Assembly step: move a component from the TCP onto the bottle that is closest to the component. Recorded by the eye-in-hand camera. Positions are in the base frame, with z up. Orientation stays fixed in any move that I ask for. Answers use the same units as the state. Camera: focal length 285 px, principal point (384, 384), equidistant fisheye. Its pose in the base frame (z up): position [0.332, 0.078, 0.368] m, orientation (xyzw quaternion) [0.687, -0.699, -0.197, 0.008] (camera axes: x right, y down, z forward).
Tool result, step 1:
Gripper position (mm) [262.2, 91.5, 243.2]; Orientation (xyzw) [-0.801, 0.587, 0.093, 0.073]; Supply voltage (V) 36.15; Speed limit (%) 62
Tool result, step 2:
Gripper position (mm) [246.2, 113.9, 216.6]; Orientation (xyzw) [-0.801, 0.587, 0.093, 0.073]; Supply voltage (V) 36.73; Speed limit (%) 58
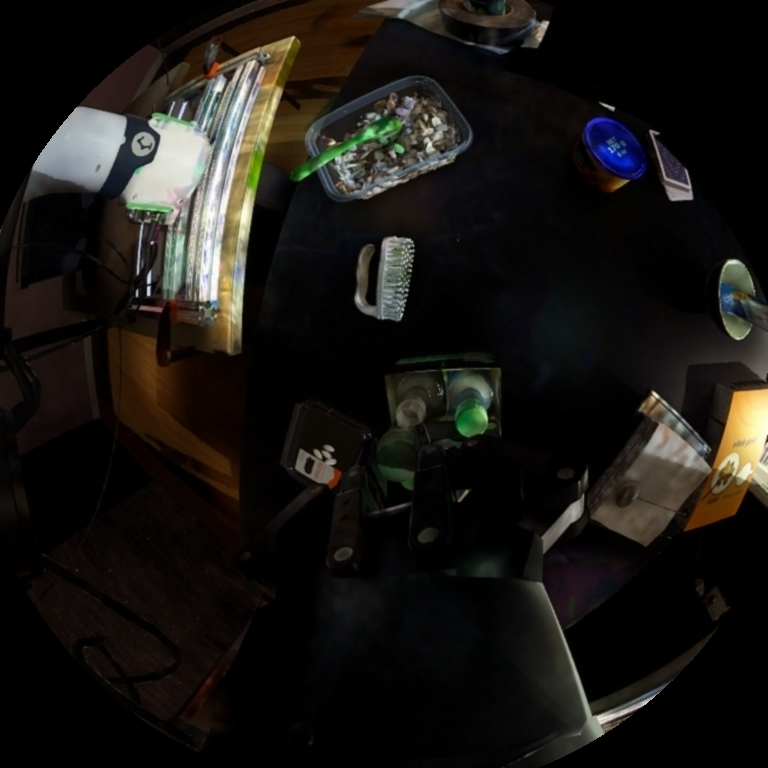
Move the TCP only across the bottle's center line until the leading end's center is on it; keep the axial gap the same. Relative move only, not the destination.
[-6.5, 5.1, 0.0]
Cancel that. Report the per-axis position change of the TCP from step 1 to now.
[-16.0, 22.4, -26.6]
